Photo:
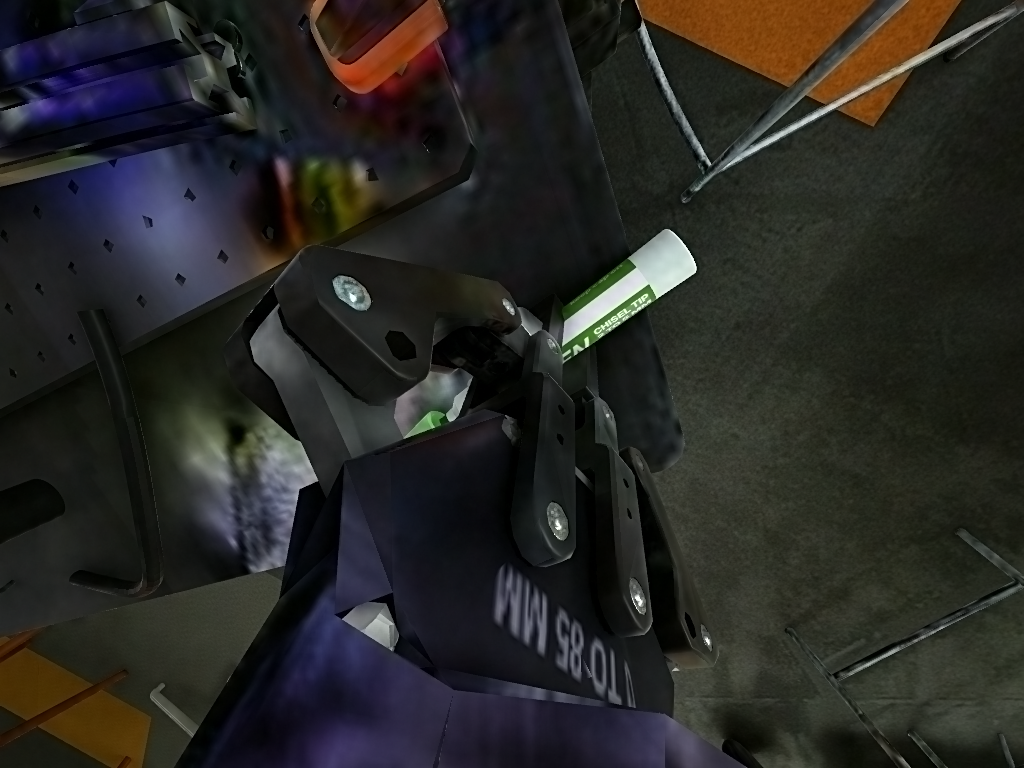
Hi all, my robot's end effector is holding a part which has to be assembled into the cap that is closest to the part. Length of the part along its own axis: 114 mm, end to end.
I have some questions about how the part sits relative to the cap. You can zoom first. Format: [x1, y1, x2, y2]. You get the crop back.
[390, 380, 490, 480]
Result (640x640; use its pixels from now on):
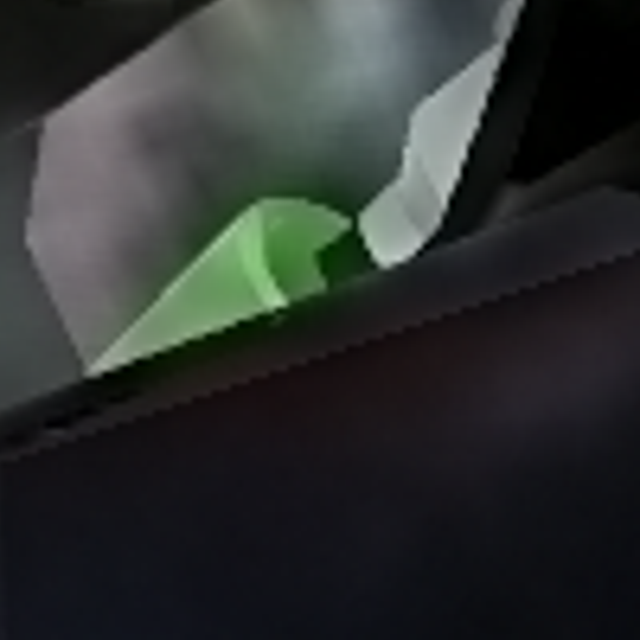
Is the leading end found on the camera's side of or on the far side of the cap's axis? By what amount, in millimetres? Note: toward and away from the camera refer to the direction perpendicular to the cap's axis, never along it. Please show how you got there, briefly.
Leading end at (338,279), cap at (342,287)
Gap along the axis ≈ 3.3 mm
Pushed straight in, it lands at (309,309)
Its miss has a component of 38.1 px towards the camera
Scale that way ≈ 7.54 px/mm
Offset = 38.1 / 7.54 = 5.1 mm
=> 5.1 mm to the camera's side
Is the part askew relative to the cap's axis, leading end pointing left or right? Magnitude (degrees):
9° left
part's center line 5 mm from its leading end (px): (392,239)
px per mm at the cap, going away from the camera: 7.3
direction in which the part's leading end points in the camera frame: [-0.78, 0.56, 0.29]
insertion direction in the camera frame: [-0.67, 0.67, 0.32]
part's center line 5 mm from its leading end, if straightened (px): (383,231)
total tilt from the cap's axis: 9°
